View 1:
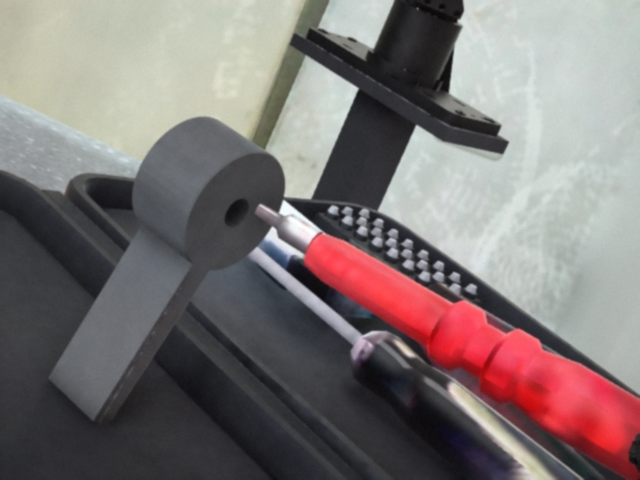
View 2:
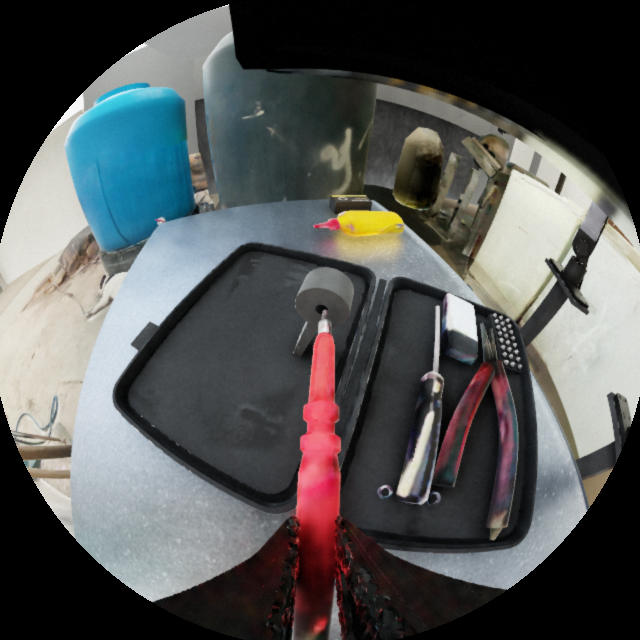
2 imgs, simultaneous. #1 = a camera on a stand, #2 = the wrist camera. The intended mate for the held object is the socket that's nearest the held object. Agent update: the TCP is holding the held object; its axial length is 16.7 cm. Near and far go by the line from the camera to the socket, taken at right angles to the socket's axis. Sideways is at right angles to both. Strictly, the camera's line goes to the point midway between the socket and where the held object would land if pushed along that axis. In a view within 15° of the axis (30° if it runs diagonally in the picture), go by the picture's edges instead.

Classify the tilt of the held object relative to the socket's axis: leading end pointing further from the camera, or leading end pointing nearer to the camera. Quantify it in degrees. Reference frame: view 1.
10 degrees nearer
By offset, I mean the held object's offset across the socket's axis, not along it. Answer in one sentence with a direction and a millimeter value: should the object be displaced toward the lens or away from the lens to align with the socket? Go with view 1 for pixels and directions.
It should be displaced 1.5 mm toward the lens.
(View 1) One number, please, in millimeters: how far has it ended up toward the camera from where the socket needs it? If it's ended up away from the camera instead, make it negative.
-1.5 mm
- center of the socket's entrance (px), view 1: [236, 212]
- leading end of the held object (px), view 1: [258, 209]
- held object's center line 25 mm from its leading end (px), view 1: [344, 260]
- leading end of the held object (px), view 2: [325, 311]
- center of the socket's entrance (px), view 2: [321, 309]
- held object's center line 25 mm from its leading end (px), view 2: [324, 349]
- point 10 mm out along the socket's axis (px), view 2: [317, 322]
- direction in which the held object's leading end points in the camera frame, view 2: [0.04, -0.75, 0.66]
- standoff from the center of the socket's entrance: 3.5 mm
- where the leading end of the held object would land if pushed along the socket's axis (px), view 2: [326, 307]
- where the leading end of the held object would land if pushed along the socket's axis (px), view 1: [248, 202]
